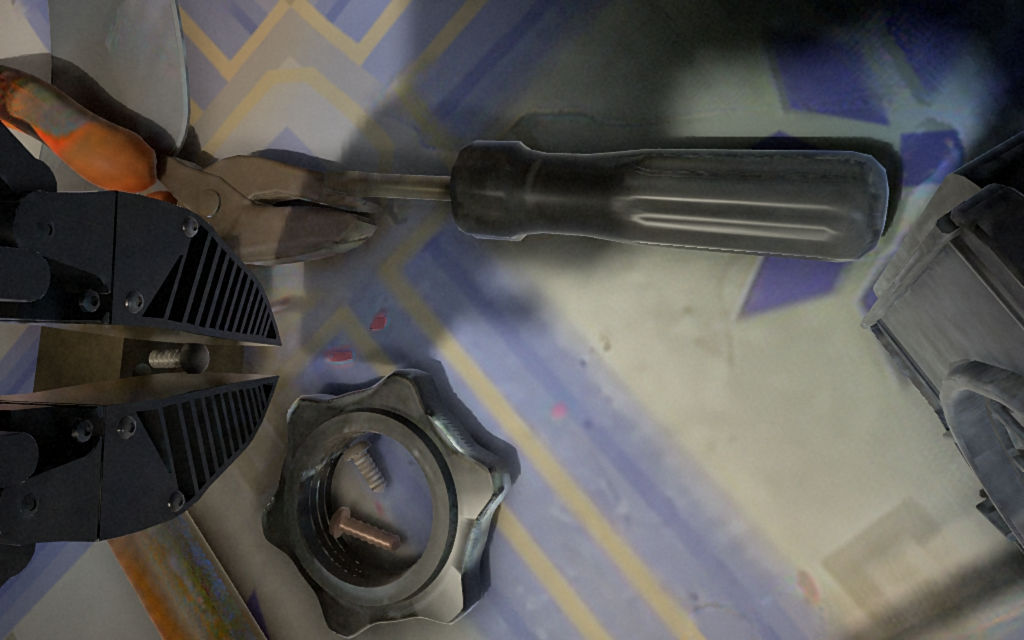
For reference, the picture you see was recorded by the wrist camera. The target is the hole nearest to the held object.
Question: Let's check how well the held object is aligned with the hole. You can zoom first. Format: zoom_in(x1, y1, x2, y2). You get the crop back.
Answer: zoom_in(100, 310, 210, 420)
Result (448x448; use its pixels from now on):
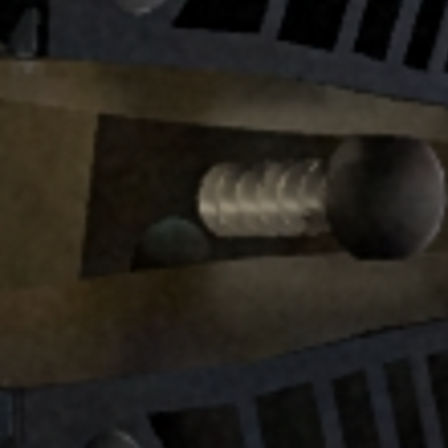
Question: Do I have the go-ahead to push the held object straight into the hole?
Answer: No. Move the held object 4.2 mm down in the image. Then slide it straight in.
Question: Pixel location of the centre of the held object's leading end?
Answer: (203, 200)
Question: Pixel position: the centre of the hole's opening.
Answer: (172, 269)
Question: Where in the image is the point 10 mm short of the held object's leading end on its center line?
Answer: (331, 196)
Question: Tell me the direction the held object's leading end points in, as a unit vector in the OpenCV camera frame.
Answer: [-0.94, 0.04, 0.35]
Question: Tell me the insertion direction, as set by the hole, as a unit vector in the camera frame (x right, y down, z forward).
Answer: [-0.93, 0.02, 0.36]
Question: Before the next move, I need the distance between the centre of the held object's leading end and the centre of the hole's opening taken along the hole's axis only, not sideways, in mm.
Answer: 2.4
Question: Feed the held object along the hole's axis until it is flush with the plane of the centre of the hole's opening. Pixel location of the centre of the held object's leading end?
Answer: (174, 200)
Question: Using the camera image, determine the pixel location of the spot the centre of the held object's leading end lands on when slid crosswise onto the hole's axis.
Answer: (202, 270)
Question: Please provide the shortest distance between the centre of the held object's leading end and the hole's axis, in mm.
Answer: 4.2
